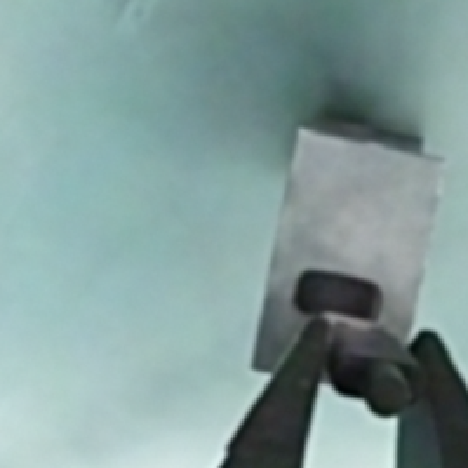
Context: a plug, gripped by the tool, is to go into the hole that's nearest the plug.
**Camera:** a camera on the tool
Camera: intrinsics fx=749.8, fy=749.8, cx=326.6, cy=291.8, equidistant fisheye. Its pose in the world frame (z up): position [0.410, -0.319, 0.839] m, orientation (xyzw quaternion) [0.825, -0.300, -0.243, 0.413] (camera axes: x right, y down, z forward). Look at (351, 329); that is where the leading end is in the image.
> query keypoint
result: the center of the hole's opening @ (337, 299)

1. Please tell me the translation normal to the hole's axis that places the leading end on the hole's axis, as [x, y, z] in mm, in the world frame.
[-0.1, 4.5, -4.2]
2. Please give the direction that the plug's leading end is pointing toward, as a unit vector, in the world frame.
[-0.64, -0.34, -0.68]
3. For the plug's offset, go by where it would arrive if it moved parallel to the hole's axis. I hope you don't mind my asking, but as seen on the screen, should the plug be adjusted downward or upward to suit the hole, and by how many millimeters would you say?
Upward, 5.6 mm
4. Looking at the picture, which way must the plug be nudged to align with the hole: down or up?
Up
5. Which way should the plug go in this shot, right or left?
It should go left.
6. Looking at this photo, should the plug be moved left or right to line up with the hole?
It should be moved left.
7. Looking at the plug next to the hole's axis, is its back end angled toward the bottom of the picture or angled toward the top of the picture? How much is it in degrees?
12° down
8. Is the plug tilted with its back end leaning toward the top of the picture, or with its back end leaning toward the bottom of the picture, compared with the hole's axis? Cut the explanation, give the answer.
Down
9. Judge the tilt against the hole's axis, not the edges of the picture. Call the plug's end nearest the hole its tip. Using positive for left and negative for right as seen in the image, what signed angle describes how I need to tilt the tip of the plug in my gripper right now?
-6°
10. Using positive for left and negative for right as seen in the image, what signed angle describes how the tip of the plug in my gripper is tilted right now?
6°
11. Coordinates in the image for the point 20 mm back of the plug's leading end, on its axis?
(368, 362)
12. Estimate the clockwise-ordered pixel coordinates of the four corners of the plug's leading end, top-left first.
(322, 311), (384, 324), (378, 346), (317, 334)
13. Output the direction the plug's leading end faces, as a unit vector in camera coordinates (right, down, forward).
[-0.11, -0.21, 0.97]
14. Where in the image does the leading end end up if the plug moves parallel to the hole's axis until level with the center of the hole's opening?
(350, 328)
